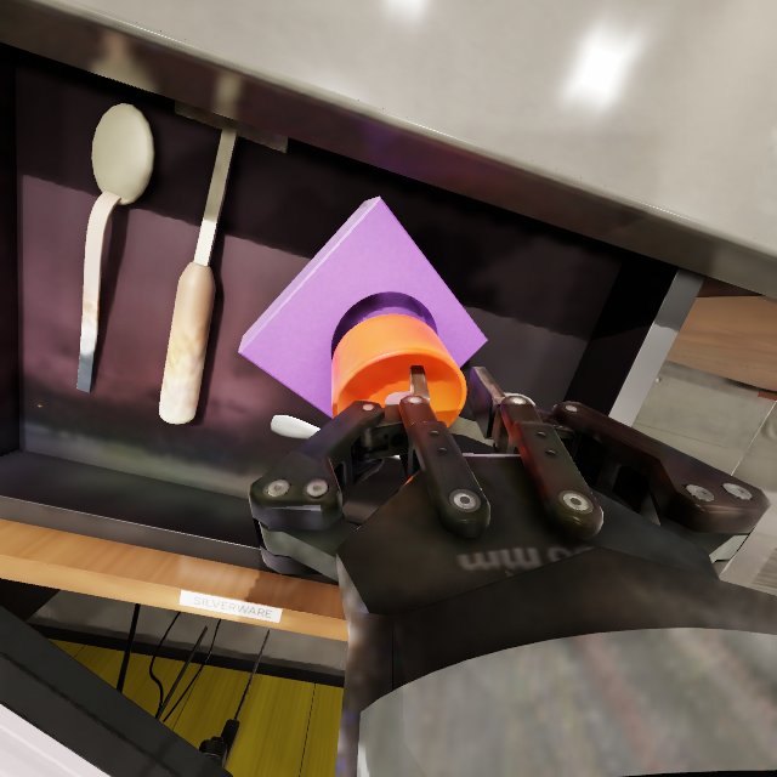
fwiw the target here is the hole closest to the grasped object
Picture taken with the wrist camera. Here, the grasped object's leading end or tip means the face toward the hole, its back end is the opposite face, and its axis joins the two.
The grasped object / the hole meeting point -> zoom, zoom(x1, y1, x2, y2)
zoom(250, 240, 480, 470)
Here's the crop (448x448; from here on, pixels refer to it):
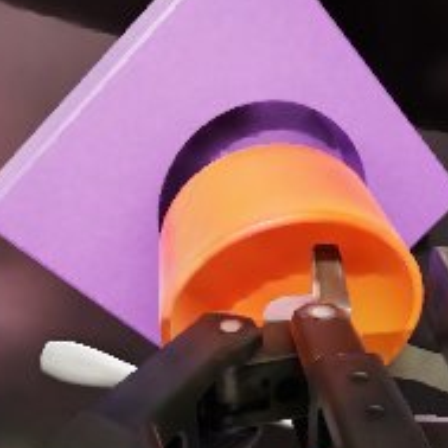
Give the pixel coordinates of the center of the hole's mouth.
(267, 213)
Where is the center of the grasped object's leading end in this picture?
(268, 238)
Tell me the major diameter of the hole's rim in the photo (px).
221
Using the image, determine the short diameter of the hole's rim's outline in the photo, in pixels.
198
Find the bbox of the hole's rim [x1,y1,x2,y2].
[157, 100, 367, 310]
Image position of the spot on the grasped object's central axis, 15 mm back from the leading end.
(279, 273)
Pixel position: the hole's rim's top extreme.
(267, 100)
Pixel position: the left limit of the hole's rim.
(158, 225)
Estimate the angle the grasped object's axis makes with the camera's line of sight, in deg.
37
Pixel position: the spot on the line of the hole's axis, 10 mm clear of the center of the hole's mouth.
(279, 225)
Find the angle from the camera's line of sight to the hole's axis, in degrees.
26
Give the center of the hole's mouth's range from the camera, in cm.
17.0 cm
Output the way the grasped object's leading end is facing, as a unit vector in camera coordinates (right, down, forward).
[-0.18, -0.64, 0.75]
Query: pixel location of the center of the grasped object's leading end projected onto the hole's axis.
(276, 222)
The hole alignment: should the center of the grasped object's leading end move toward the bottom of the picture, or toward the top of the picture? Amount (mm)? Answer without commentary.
4.2 mm up
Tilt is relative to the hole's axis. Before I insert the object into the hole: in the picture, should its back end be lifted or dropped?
Lifted
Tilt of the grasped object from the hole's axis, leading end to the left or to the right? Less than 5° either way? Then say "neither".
right
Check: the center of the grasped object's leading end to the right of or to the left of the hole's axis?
left
